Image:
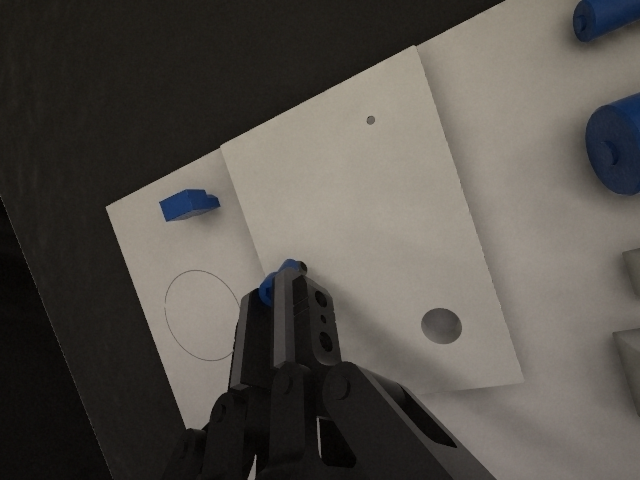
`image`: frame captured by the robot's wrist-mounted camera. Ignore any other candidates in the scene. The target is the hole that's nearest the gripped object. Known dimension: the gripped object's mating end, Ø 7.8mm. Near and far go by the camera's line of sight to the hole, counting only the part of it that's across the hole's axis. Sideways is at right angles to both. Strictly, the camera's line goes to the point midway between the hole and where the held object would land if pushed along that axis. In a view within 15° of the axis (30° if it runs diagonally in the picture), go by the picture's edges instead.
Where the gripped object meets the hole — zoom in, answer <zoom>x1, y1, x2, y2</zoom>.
<zoom>250, 200, 350, 300</zoom>
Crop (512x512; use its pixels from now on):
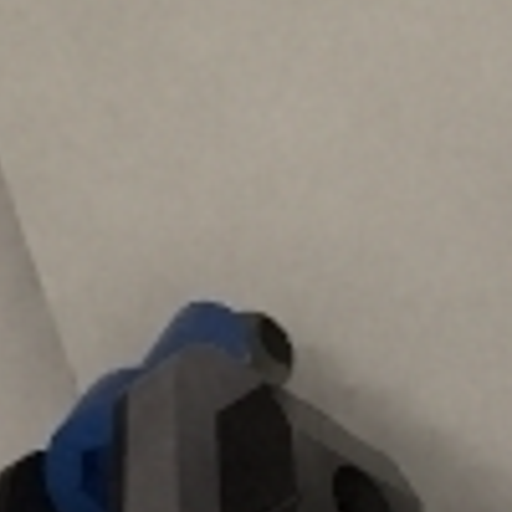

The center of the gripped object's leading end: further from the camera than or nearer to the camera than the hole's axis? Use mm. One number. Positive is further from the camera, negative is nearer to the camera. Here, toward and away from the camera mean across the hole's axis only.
-3.6

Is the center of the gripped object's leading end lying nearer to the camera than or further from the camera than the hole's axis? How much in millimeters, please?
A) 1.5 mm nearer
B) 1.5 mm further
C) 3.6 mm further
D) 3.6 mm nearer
D

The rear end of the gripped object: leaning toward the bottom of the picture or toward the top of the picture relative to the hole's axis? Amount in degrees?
Can't tell exactly from this view: somewhere between 5.0 deg down and 40.0 deg down. I'd look again from closer, or from another side.

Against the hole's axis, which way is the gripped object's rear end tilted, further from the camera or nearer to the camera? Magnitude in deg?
Unclear from this view: probably between 30.0 deg nearer and 4.0 deg further. I'd look again from closer, or from another side.

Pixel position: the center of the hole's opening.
(251, 356)

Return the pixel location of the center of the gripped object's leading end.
(210, 337)

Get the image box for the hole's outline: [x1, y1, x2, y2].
[210, 313, 292, 398]

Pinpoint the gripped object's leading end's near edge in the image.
(244, 318)

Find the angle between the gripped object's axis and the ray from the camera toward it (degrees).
28.8

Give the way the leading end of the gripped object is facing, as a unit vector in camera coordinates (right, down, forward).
[0.17, -0.33, 0.93]

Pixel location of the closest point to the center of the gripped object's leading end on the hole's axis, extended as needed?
(199, 387)

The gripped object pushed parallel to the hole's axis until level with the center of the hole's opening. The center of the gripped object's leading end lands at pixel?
(262, 310)
